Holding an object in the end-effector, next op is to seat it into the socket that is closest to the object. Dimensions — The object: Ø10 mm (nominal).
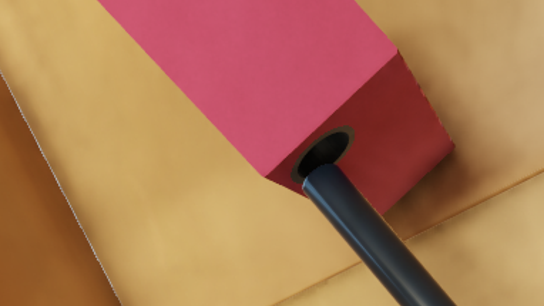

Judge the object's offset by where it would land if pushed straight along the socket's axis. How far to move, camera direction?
1.8 mm toward the camera.
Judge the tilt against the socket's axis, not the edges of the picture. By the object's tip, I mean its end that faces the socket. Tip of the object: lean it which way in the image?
Left
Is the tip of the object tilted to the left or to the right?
The tip is tilted to the right.
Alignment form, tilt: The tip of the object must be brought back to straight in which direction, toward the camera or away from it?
The tip must be brought back 9° toward the camera.
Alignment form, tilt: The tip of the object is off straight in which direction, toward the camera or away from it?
The tip is off straight by 9° away from the camera.
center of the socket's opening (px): (323, 155)
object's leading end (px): (320, 178)
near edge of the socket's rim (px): (314, 144)
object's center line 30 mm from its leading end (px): (403, 275)
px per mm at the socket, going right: 4.4
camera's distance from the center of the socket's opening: 17.5 cm
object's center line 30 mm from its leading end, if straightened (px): (410, 276)
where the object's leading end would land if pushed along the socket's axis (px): (312, 169)
